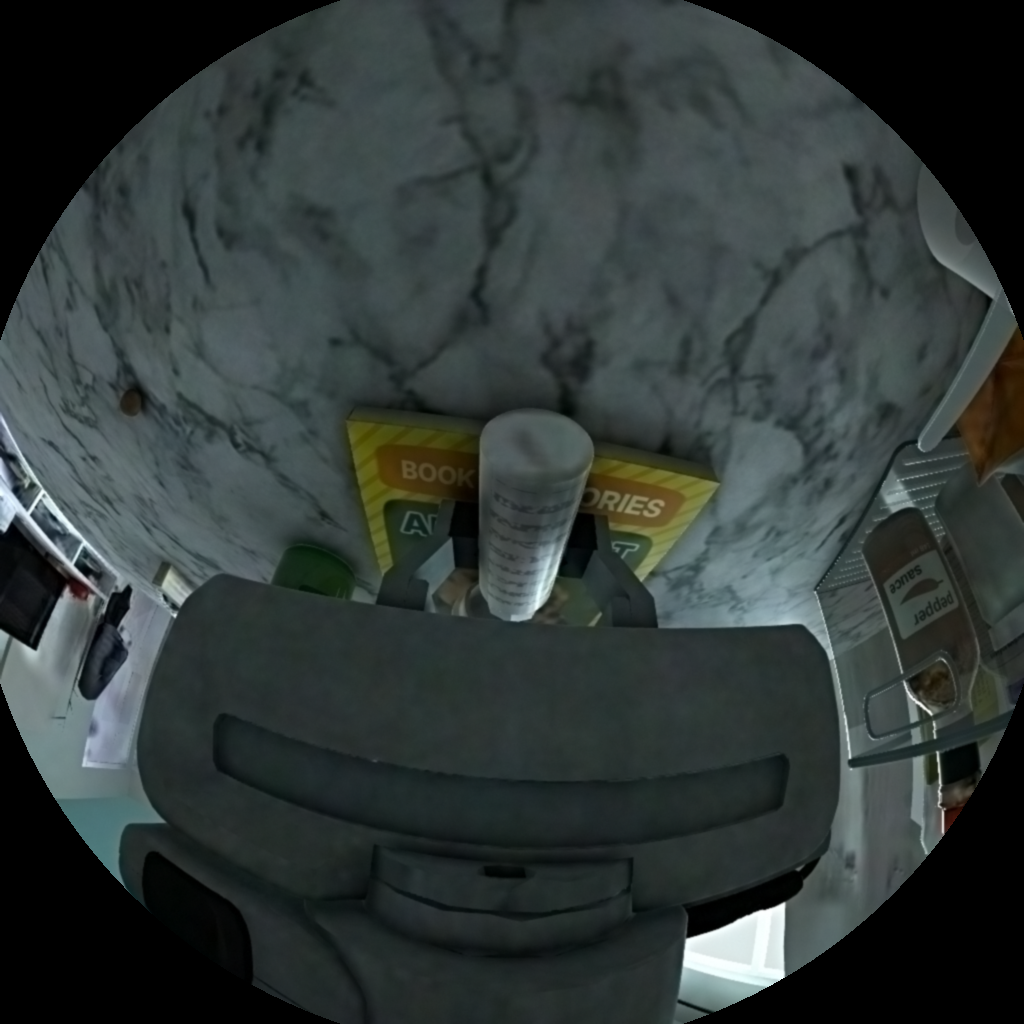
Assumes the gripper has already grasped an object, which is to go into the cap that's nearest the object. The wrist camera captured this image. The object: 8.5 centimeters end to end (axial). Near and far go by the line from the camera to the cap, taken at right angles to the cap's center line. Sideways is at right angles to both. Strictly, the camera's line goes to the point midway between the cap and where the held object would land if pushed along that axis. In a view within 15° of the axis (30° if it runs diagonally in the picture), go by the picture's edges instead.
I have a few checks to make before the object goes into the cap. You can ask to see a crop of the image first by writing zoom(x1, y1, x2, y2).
zoom(410, 450, 640, 680)
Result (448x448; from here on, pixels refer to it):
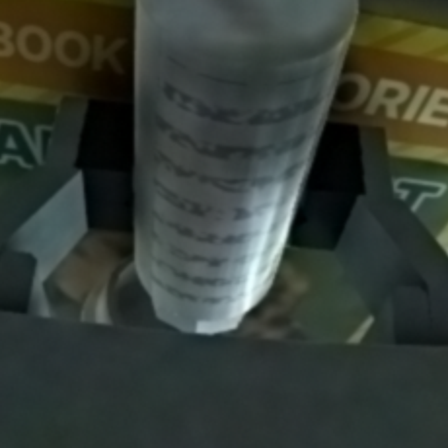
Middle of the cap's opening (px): (168, 302)
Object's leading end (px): (201, 288)
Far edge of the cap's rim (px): (196, 266)
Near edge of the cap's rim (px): (137, 342)
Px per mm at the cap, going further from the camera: 3.8
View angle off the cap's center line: 30°
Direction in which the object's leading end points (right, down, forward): [-0.07, 0.64, 0.76]
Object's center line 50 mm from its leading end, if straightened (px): (301, 157)
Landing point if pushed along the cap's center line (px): (186, 307)
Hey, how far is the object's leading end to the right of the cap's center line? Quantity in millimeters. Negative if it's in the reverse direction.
4
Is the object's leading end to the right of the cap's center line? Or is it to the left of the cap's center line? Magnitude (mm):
Right, 4 mm
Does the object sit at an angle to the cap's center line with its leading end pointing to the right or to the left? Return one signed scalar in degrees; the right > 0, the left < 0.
13
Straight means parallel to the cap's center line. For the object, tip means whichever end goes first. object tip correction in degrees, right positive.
-13
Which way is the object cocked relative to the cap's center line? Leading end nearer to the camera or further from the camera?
Further
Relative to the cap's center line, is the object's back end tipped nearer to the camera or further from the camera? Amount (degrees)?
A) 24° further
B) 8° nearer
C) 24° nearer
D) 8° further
B
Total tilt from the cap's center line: 15°
